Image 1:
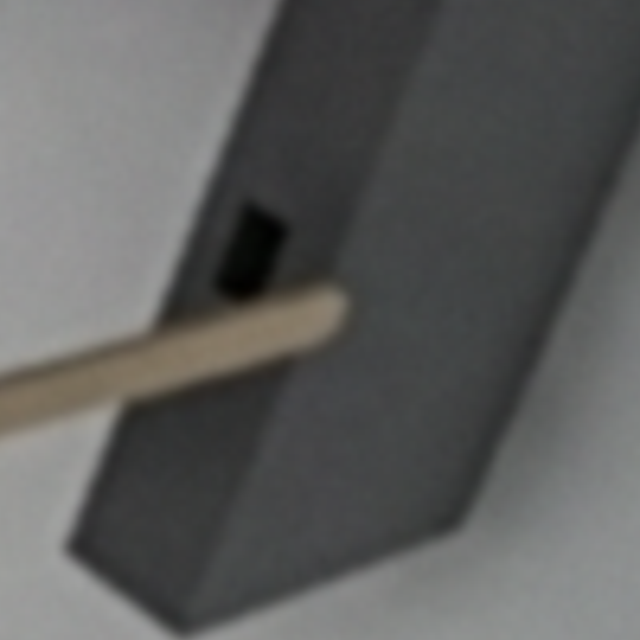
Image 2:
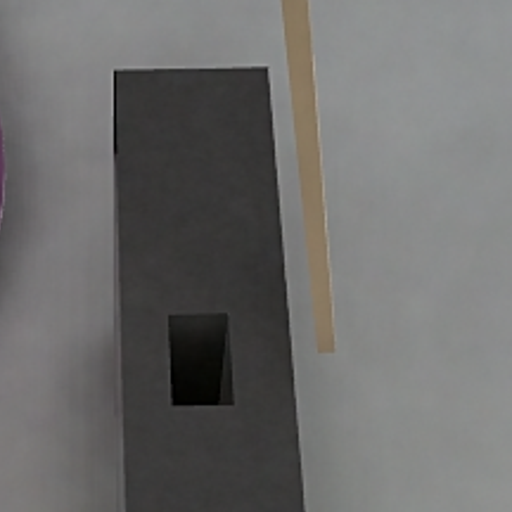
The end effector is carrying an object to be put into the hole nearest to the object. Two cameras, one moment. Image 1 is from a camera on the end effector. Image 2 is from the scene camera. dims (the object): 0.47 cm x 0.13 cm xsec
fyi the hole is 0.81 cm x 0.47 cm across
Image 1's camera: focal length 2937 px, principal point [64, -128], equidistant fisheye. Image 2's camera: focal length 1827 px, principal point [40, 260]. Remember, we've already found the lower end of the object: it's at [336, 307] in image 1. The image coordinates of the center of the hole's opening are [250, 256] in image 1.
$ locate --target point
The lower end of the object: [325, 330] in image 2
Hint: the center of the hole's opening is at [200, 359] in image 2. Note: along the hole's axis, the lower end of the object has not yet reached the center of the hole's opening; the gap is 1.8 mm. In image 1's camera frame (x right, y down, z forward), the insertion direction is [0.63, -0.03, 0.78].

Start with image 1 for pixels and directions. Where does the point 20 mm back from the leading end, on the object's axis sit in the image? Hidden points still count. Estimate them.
[135, 367]
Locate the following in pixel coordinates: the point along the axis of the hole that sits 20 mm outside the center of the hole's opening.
[88, 294]
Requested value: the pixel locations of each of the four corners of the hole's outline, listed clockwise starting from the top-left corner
[245, 196], [291, 226], [254, 316], [210, 286]
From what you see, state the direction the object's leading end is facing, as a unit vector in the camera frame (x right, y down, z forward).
[0.76, -0.11, 0.64]
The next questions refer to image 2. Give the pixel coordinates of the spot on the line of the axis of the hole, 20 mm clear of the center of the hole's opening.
[212, 210]
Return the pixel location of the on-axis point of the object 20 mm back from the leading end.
[315, 220]
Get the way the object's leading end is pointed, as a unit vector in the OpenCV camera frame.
[0.17, 0.39, 0.90]
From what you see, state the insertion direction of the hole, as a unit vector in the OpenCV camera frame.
[0.03, 0.54, 0.84]
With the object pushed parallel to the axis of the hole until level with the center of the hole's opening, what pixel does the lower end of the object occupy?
[323, 342]
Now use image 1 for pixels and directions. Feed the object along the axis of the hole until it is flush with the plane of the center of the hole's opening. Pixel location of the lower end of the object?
[350, 303]
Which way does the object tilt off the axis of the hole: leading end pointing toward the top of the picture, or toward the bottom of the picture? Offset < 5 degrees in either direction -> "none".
none
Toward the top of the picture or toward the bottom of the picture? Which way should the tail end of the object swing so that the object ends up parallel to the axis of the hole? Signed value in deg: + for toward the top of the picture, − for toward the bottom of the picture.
+1
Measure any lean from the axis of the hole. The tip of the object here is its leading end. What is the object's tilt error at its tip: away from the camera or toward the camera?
The tip is off by 12° toward the camera.
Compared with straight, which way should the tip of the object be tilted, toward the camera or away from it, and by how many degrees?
Away from the camera, 12°
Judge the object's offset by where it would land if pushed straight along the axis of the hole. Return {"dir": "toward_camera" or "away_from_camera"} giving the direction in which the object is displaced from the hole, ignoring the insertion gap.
{"dir": "toward_camera"}
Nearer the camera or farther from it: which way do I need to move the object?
Farther from it.
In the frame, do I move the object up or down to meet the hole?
up
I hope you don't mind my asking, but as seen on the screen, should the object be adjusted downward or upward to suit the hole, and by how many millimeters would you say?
Upward, 5.3 mm
